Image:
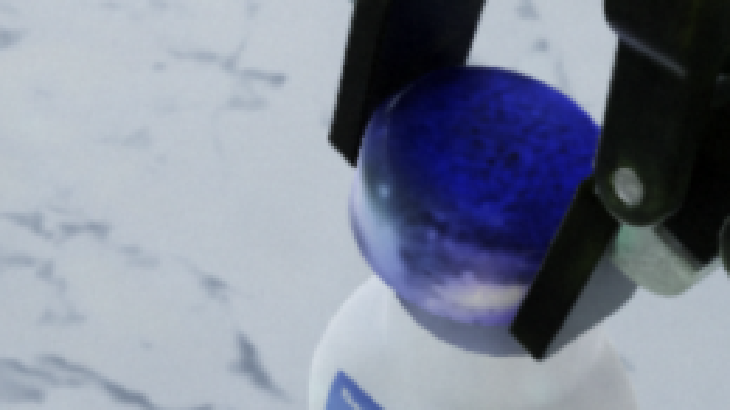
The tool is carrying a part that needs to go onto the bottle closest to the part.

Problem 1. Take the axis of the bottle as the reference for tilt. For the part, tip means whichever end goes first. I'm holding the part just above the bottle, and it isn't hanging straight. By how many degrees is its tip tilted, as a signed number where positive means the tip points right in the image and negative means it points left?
-9°

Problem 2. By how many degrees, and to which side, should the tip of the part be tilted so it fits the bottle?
9° to the right

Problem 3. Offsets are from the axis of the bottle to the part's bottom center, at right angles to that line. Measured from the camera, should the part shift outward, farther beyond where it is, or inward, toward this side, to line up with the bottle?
Inward

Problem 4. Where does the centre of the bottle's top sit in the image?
x=501, y=262

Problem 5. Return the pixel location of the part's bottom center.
x=472, y=222

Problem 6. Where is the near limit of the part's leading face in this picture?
x=458, y=324

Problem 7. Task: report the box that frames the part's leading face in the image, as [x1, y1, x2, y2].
[348, 127, 593, 326]

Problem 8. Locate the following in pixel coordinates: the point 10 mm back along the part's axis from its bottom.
x=488, y=181

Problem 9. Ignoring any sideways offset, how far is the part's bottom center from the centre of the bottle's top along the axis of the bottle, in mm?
4.0 mm

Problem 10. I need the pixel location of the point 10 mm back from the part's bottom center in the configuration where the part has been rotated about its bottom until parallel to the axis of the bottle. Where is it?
x=477, y=179

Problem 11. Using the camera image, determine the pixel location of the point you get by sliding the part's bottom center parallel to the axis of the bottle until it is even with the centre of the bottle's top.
x=471, y=238
